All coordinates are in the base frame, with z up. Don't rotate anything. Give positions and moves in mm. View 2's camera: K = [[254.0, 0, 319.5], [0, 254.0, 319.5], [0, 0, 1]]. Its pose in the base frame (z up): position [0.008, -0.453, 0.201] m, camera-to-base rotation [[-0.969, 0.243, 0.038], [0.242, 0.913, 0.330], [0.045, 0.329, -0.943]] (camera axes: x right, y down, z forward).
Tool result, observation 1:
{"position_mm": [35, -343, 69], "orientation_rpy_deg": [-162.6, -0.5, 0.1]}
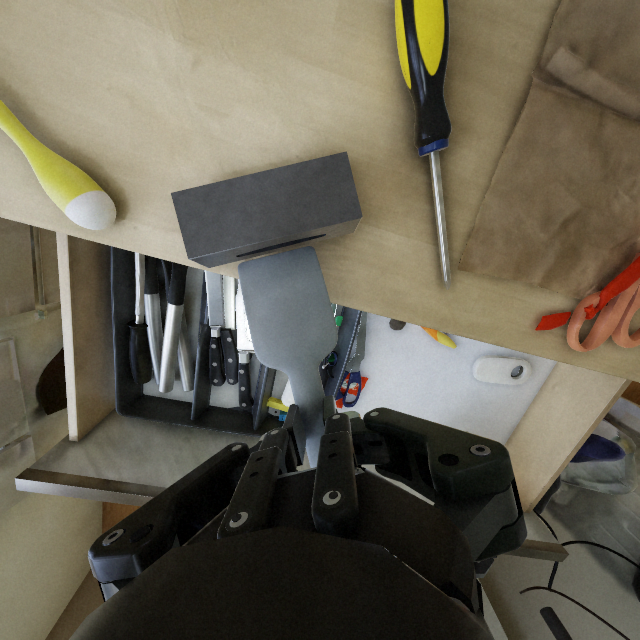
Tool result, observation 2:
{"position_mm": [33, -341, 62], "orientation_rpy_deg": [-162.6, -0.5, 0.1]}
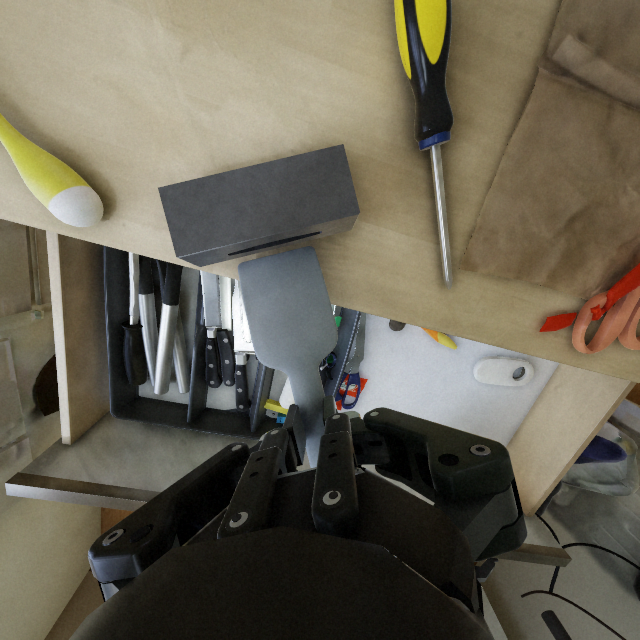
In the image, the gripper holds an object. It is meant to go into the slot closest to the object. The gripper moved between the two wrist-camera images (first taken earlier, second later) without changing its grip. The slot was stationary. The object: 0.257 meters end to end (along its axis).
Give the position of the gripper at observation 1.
[35, -343, 69]
